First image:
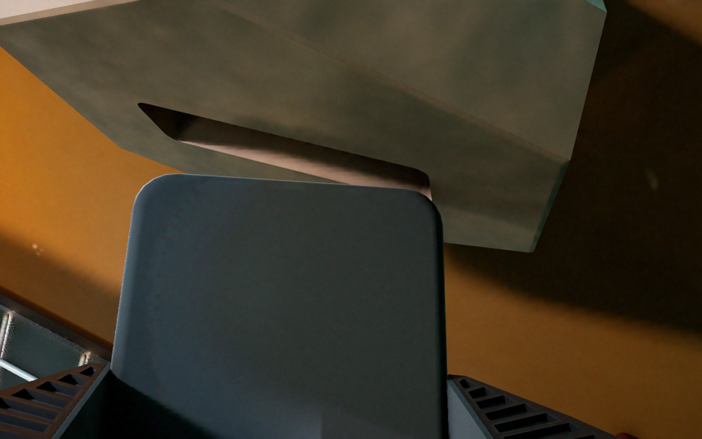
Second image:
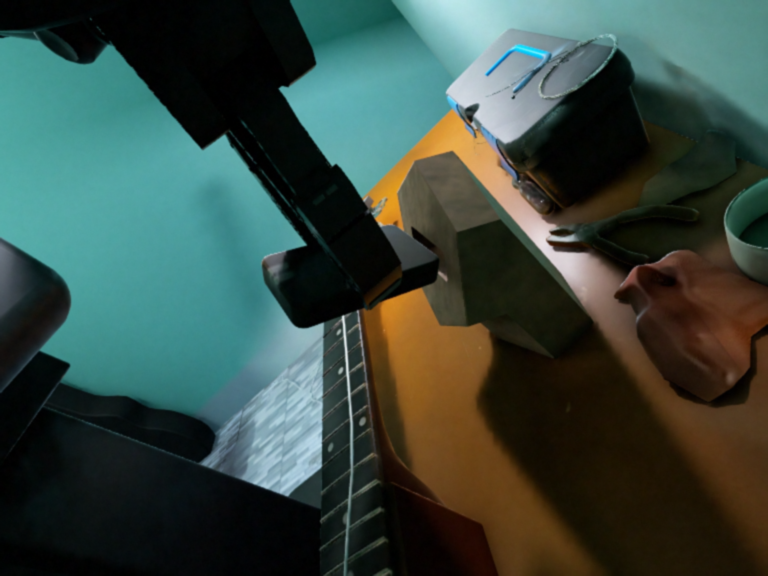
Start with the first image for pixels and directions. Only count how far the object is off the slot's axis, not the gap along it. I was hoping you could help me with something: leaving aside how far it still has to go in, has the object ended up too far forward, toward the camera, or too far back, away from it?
forward
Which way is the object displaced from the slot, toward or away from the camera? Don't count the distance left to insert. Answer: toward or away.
toward
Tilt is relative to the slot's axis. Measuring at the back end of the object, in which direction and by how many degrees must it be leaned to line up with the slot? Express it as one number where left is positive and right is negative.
+14°
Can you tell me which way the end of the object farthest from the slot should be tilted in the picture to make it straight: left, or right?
Left
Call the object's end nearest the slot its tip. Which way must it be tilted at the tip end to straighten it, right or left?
right
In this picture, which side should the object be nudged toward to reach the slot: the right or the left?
It should be nudged toward the left.
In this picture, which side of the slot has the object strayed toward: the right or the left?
It has strayed toward the right.
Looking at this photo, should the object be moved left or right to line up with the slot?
It should be moved left.
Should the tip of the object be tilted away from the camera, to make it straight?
No
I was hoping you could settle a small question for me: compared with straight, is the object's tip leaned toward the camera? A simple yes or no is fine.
No
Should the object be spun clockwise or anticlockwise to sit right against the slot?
anticlockwise
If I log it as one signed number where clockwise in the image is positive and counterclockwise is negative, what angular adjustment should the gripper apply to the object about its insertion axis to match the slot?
-13°
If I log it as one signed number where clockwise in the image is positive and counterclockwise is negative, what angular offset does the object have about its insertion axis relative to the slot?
13°
